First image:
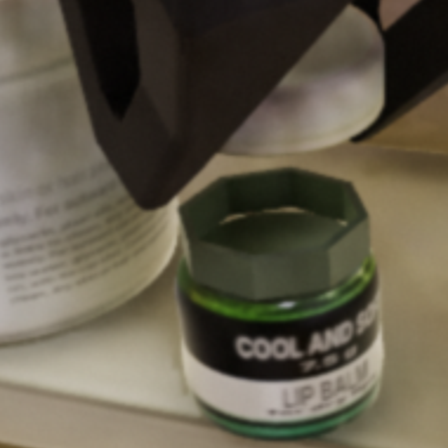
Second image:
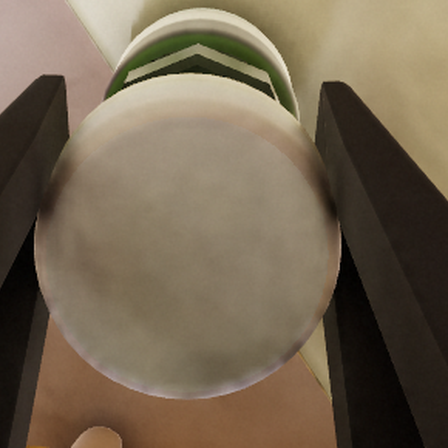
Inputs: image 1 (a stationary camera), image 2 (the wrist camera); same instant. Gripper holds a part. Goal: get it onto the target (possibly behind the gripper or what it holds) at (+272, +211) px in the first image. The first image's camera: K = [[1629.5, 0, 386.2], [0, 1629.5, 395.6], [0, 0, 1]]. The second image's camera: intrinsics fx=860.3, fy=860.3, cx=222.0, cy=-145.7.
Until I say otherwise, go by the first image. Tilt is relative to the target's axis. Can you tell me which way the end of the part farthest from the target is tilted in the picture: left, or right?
Right
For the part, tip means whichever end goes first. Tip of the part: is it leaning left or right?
Left.
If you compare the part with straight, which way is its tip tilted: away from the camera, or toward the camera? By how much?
Away from the camera, 3 degrees
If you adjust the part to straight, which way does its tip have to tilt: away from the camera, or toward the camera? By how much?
Toward the camera, 3 degrees
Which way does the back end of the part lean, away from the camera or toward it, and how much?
Toward the camera, 3 degrees.
